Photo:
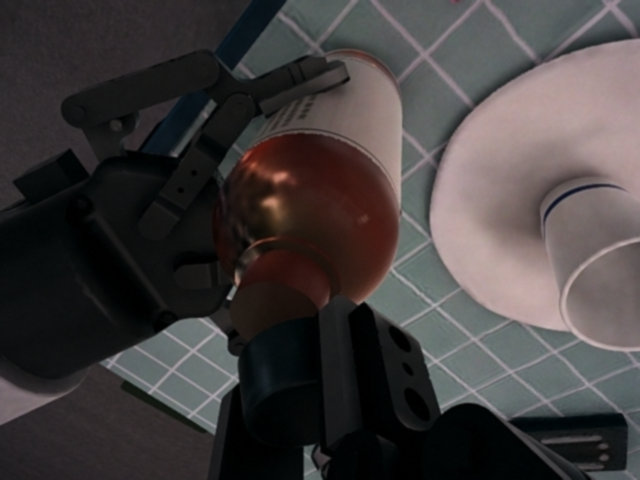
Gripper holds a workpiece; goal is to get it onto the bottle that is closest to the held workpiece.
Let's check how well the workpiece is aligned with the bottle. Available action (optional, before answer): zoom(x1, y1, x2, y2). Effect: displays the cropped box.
zoom(180, 190, 450, 460)
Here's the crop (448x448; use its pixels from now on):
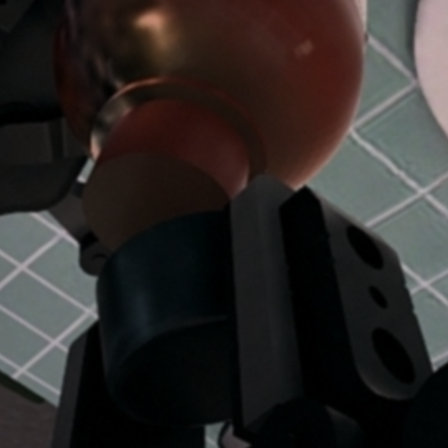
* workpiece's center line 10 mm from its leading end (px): [210, 334]
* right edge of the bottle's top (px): [235, 237]
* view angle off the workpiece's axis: 55.5°
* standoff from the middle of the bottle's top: 8 mm

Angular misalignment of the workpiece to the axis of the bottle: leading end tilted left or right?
left

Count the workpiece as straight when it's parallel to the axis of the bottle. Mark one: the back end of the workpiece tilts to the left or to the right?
right

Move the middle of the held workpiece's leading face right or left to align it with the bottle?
left
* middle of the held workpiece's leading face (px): [197, 276]

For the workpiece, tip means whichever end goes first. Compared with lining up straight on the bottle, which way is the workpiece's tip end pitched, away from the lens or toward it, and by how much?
Toward the lens, 2.6°
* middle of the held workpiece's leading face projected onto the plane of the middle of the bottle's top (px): [206, 241]
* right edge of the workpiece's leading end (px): [291, 273]
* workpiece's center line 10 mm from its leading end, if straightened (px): [183, 329]

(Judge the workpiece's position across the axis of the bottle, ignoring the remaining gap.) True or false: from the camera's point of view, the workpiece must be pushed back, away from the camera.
False

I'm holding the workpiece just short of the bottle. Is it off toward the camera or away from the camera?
It's off away from the camera.
